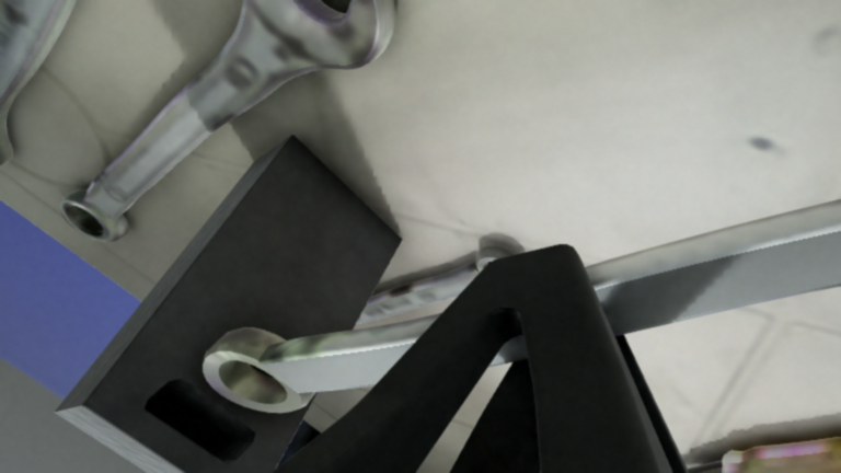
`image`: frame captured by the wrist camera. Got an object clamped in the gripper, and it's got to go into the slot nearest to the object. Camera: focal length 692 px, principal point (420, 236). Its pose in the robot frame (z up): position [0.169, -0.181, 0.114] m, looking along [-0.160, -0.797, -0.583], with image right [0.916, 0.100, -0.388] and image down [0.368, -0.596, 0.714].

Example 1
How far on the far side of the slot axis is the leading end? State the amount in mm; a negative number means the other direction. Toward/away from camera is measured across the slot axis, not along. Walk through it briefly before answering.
Leading end at (222, 378), slot at (203, 420)
Gap along the axis ≈ 7.3 mm
Pushed straight in, it lands at (208, 381)
Its miss has a component of 9.2 px farther from the camera
Scale that way ≈ 4.37 px/mm
Offset = 9.2 / 4.37 = 2.1 mm
=> 2.1
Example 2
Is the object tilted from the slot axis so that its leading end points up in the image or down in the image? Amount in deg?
Down, 1 degree
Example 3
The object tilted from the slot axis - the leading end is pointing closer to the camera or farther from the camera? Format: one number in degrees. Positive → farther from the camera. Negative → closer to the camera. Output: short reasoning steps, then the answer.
Leading end at (222, 378)
50 mm back along its center line: (414, 335)
If it were straight, that would be at (354, 348)
The difference has a component of 69.2 px farther from the camera
At about 4.59 px/mm, that's 69.2 / 4.59 = 15.1 mm
Its back end leans asin(15.1 / 50) = 18° that way, so its leading end points closer to the camera
=> -18
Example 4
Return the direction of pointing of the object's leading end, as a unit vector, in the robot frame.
[-0.75, -0.63, 0.22]
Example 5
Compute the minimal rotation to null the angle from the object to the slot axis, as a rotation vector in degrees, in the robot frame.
[10, -8, 12]
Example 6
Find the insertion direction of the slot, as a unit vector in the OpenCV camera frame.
[-0.64, 0.25, 0.73]
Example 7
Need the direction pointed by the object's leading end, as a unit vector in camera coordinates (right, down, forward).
[-0.83, 0.25, 0.49]
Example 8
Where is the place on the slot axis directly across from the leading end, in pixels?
(217, 418)
